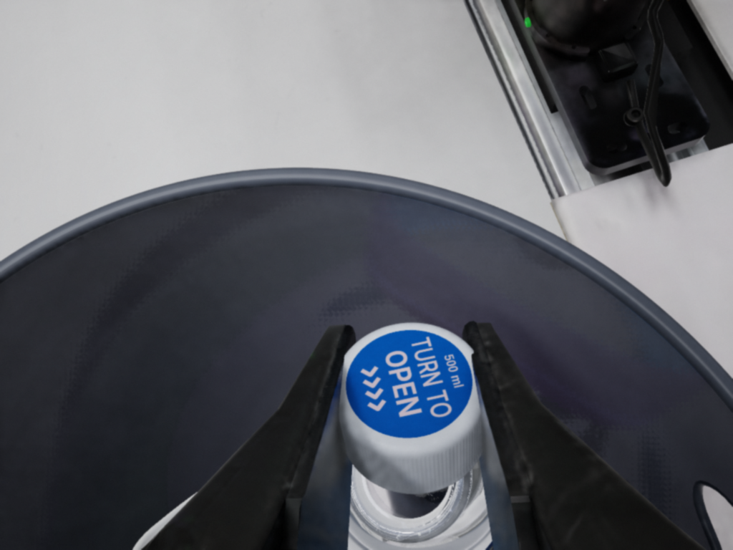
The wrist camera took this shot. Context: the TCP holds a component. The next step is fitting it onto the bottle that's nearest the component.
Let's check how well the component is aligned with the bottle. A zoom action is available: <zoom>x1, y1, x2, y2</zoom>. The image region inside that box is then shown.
<zoom>300, 210, 640, 550</zoom>
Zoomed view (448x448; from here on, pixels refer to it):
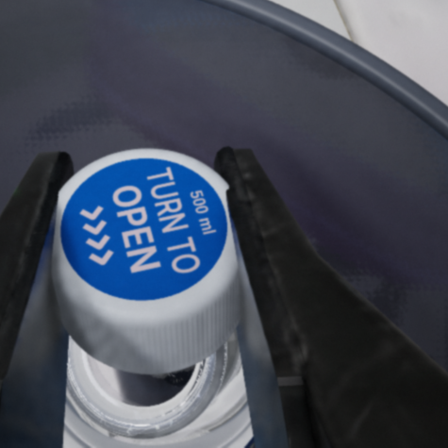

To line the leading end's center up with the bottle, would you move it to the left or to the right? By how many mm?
Left, 3.0 mm

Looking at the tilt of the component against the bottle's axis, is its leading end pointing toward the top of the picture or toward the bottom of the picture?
Down

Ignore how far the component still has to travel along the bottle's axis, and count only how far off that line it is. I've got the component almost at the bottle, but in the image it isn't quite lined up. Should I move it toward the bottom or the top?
bottom
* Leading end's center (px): (149, 281)
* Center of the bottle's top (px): (135, 351)
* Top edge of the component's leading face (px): (150, 200)
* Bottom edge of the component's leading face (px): (149, 375)
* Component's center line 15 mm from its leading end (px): (143, 230)
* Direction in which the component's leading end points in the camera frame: [0.12, 0.67, 0.73]

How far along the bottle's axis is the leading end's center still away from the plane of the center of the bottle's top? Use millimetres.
Unclear when looking along the axis: probably 0 to 15 mm. A side view would help.
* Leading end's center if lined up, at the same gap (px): (132, 354)
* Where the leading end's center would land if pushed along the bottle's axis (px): (152, 283)
